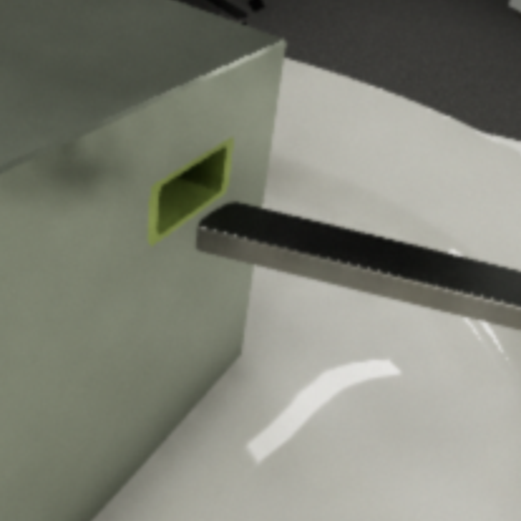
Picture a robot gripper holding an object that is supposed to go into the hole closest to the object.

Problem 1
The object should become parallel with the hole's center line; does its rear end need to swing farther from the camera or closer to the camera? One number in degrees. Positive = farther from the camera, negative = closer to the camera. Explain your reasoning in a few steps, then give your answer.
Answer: If it were straight, the object would be seen about 67° from end-on
It's seen about 70° from end-on
Its rear end leans 70 - 67 = 3° farther from the camera, so its leading end points closer to the camera
Answer: -3
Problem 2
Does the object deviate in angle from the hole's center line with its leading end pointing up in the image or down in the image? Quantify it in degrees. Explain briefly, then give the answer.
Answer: Leading end at [211, 223]
30 mm back along its center line: [456, 284]
If it were straight, that would be at [447, 311]
The difference has a component of 28.2 px up in the image
At about 8.48 px/mm, that's 28.2 / 8.48 = 3.3 mm
Its rear end leans asin(3.3 / 30) = 6° that way, so its leading end points down in the image
Answer: 6° down
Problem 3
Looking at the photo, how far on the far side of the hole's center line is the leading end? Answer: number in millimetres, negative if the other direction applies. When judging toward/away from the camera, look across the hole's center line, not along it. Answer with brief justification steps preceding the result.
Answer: Leading end at [211, 223], hole at [193, 189]
Gap along the axis ≈ 7.9 mm
Pushed straight in, it lands at [150, 200]
Its miss has a component of 35.1 px closer to the camera
Scale that way ≈ 3.78 px/mm
Offset = 35.1 / 3.78 = 9.3 mm
Answer: -9.3
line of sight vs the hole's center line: 65°
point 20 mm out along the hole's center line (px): [333, 241]
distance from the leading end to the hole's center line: 9.8 mm
